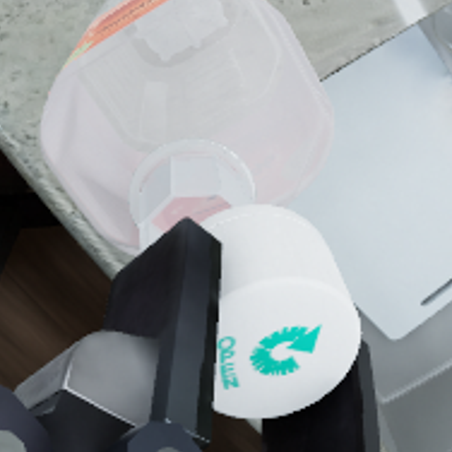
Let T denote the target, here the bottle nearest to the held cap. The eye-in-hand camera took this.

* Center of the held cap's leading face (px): x=247, y=280
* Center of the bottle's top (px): x=199, y=242
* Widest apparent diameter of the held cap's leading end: 171 px
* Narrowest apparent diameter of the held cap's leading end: 138 px
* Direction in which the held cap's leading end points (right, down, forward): [-0.19, -0.40, 0.90]
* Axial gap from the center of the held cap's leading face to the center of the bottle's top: 19.8 mm
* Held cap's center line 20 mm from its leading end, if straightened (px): x=263, y=349
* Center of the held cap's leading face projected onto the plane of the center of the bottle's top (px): x=236, y=229

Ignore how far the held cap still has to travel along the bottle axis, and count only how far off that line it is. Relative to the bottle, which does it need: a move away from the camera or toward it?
away

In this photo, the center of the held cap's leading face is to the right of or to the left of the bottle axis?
Right

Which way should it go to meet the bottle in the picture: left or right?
Left

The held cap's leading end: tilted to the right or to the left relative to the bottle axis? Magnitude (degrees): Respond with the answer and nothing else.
Left, 5°

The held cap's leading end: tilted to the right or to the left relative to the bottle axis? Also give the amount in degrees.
Left, 5°
